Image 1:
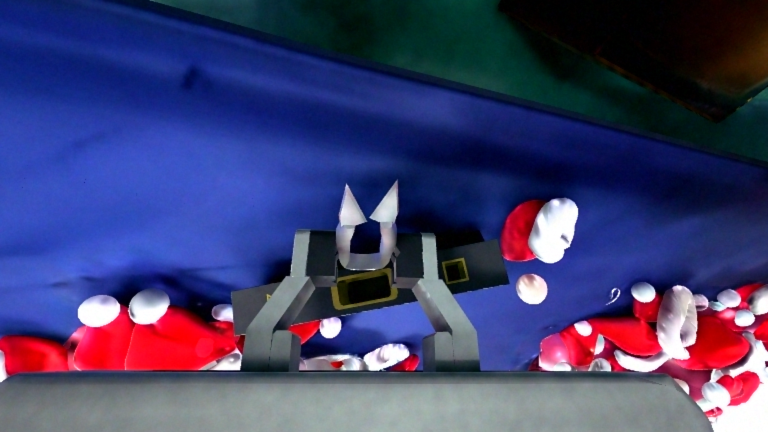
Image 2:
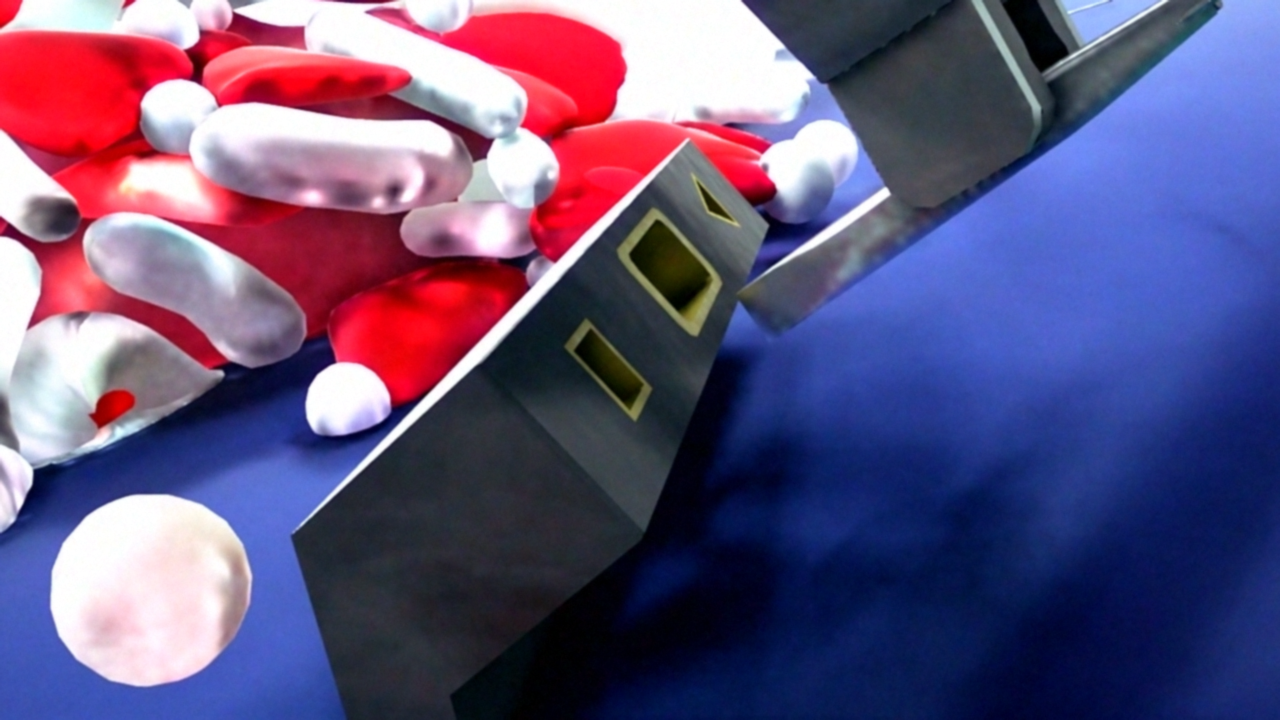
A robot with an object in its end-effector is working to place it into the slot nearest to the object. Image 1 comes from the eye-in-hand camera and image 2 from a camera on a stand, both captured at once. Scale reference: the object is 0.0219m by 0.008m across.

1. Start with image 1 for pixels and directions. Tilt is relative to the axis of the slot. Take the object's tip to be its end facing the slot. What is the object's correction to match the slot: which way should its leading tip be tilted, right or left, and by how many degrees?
Right, 10.7 degrees
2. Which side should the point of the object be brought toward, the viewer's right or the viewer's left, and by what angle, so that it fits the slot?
The viewer's right, 10.7°
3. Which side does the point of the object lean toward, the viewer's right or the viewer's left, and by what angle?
The viewer's left, 10.7°
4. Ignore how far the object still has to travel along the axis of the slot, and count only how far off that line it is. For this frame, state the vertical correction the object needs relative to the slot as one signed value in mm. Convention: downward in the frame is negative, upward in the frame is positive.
-12.8 mm
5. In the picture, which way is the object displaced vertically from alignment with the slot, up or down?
Up
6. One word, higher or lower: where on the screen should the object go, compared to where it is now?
lower
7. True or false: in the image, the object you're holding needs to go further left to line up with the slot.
True
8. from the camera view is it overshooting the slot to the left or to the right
to the right
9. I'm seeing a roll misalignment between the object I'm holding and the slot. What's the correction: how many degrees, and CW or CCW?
9.5° CCW
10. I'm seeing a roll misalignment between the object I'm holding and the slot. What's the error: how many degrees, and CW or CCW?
9.5° CW
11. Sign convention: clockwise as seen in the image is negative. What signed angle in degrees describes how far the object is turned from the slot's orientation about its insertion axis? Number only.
-9.5
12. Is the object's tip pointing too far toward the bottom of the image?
Yes
